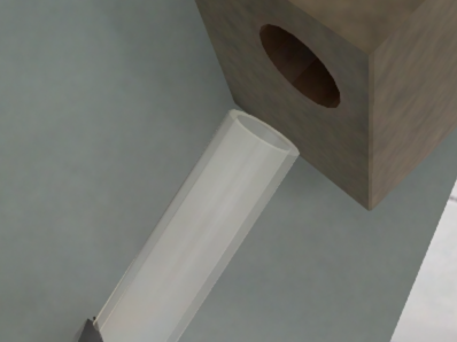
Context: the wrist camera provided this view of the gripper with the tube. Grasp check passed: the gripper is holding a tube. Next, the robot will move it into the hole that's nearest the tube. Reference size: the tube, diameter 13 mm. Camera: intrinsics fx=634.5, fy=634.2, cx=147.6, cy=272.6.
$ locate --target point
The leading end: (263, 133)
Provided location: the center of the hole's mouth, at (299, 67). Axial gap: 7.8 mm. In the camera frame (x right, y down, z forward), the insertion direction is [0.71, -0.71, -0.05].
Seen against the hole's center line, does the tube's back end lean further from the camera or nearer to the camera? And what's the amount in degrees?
Further, 0.6°
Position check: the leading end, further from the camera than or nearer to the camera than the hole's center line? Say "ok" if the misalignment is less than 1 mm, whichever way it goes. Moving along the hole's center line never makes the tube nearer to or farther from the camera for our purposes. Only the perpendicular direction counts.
Further
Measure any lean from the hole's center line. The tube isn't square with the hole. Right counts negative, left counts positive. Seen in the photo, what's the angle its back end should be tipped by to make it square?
12.3°
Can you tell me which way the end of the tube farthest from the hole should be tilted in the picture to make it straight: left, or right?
Left
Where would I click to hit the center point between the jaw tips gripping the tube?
(116, 339)
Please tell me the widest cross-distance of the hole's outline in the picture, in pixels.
111 px
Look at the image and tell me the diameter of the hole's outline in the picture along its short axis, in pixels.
38 px
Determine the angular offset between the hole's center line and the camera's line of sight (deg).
71.3°
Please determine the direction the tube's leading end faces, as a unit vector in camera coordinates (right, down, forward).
[0.54, -0.84, -0.07]
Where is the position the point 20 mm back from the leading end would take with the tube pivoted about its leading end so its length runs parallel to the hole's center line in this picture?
(173, 223)
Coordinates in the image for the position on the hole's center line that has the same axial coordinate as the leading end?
(259, 107)
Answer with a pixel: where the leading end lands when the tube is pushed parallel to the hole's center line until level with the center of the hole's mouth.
(299, 97)
